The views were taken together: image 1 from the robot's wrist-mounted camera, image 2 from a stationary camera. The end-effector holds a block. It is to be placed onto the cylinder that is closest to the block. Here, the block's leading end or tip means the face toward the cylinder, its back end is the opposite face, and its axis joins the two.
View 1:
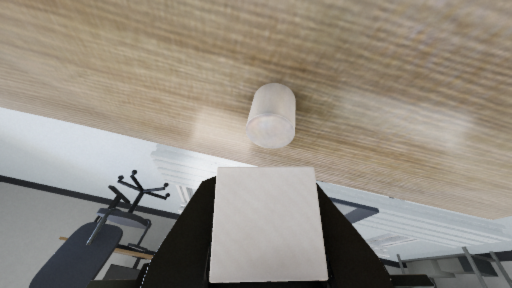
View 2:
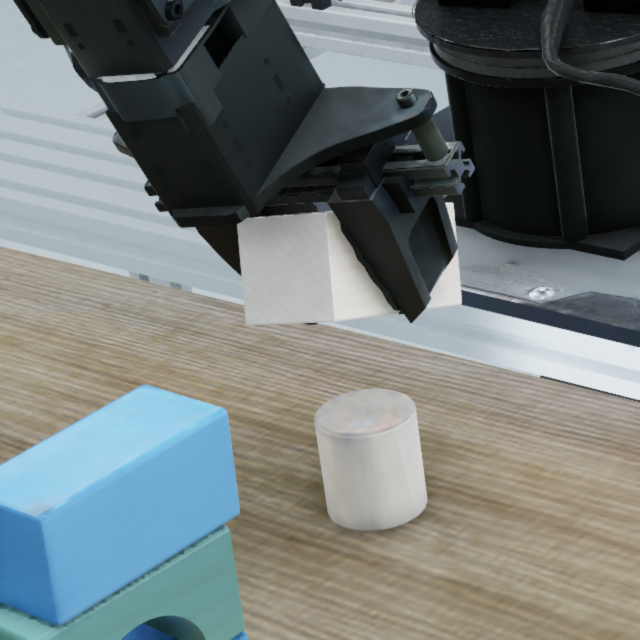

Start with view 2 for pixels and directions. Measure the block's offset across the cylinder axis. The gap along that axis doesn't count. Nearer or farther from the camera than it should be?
nearer
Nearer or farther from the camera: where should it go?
farther
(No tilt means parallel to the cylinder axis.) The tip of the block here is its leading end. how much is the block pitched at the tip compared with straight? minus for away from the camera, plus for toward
+22°
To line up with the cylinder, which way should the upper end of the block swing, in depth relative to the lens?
Toward the lens
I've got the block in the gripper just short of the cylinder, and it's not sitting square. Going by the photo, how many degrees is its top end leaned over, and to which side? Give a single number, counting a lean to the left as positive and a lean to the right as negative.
-4°
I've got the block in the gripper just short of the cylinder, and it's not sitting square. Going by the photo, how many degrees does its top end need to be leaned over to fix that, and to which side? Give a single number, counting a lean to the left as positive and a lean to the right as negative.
4°
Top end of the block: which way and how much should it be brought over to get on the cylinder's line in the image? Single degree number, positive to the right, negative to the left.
-4°
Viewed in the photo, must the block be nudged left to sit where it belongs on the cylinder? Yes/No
Yes
